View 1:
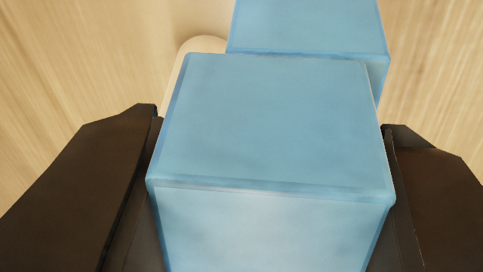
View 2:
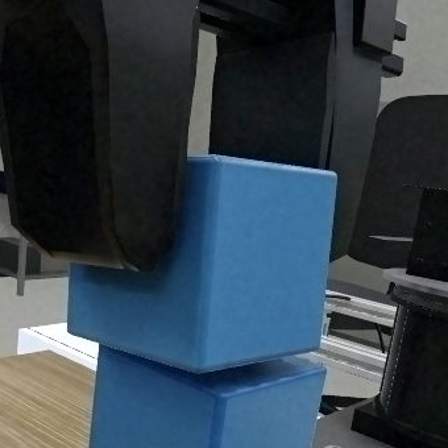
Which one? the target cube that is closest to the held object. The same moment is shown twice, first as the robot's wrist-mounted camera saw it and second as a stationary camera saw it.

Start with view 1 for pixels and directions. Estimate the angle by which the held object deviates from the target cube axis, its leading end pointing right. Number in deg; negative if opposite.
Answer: -1.1
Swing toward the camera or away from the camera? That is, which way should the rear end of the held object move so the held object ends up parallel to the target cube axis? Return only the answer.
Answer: away
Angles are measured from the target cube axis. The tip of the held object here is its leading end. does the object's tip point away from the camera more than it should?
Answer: yes
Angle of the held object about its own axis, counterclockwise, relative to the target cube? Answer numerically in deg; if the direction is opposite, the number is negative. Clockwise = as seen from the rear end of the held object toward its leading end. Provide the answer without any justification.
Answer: -1.5
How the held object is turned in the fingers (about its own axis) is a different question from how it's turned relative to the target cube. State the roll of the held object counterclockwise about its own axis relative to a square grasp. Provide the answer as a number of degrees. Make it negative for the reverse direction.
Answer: -0.3
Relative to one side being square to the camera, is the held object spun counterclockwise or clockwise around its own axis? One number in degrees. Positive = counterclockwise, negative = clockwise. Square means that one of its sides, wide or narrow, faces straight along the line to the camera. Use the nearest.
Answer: -0.8
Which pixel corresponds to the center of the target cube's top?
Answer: (301, 114)
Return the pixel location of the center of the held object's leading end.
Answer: (269, 123)
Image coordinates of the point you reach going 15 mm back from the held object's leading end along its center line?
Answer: (266, 184)
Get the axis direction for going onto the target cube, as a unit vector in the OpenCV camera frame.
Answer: [0.10, -0.74, 0.67]
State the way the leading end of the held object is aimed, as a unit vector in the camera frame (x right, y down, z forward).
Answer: [0.08, -0.68, 0.73]
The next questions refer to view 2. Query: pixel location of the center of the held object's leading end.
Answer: (192, 343)
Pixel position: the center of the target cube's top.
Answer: (212, 353)
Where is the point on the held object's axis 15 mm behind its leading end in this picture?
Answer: (198, 251)
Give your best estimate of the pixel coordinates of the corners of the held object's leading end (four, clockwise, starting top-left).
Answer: (63, 334), (189, 320), (324, 352), (196, 376)
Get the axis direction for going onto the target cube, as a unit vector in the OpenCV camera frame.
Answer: [-0.11, 0.96, 0.24]
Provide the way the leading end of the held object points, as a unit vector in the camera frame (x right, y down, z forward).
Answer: [-0.06, 0.98, 0.16]
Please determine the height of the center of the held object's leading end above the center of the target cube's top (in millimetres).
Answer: 3 mm
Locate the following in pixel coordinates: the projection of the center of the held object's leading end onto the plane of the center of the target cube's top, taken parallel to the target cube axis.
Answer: (190, 358)
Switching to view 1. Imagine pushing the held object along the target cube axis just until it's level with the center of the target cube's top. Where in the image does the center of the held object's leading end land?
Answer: (270, 114)
